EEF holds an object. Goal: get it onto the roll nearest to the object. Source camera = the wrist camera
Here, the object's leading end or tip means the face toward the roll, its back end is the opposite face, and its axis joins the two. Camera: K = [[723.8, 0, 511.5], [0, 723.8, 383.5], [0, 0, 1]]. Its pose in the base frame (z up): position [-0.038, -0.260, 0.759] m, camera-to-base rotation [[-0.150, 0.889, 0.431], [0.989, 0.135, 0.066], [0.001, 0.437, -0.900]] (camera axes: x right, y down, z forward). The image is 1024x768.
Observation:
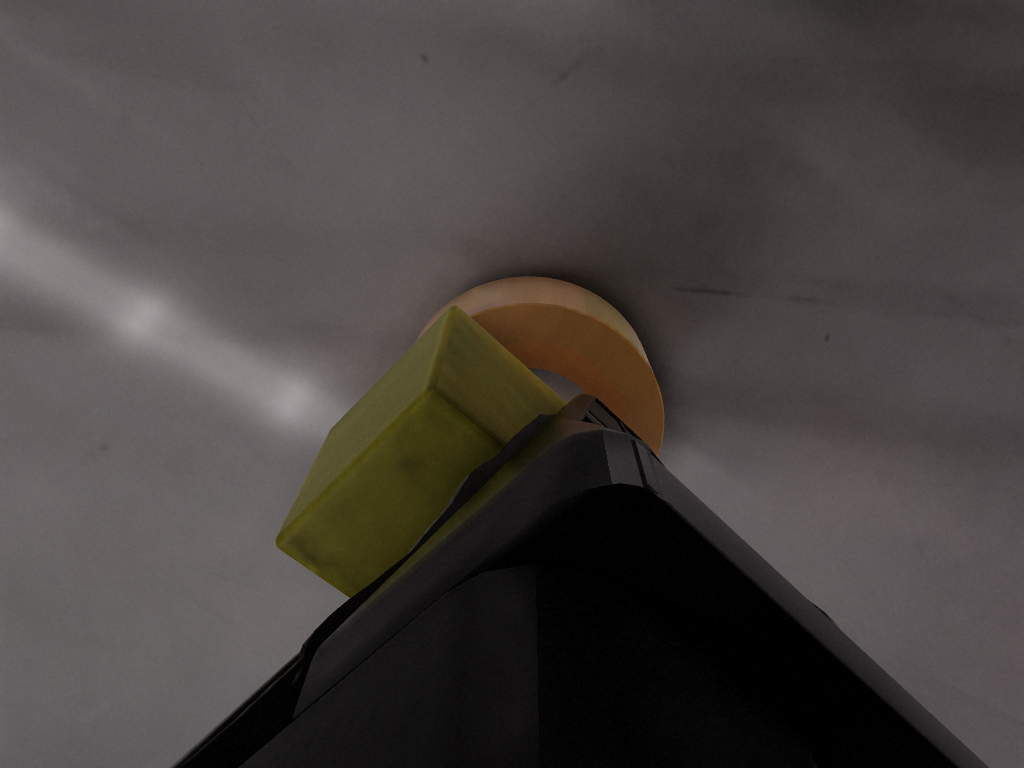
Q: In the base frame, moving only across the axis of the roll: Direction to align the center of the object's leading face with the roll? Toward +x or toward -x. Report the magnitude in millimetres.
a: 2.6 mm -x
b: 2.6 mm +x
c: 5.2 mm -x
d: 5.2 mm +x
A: b
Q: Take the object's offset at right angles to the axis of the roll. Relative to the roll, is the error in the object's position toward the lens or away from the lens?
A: Toward the lens
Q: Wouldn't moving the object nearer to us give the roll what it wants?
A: No
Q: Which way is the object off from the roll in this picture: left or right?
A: left
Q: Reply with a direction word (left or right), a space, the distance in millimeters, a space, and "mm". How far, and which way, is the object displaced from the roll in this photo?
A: left 0.9 mm
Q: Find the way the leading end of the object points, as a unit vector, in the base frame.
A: [0.01, 0.02, -1.00]
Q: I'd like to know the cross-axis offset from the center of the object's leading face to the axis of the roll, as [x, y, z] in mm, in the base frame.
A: [2.6, 1.4, 0.0]
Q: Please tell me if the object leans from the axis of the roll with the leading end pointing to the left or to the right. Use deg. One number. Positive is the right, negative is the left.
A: 1
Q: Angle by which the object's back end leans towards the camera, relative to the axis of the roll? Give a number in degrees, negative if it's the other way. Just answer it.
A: 1
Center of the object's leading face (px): (526, 482)
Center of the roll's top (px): (529, 431)
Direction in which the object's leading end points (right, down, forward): [0.01, -0.42, 0.91]
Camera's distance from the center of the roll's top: 13.8 cm
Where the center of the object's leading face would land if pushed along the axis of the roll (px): (524, 418)
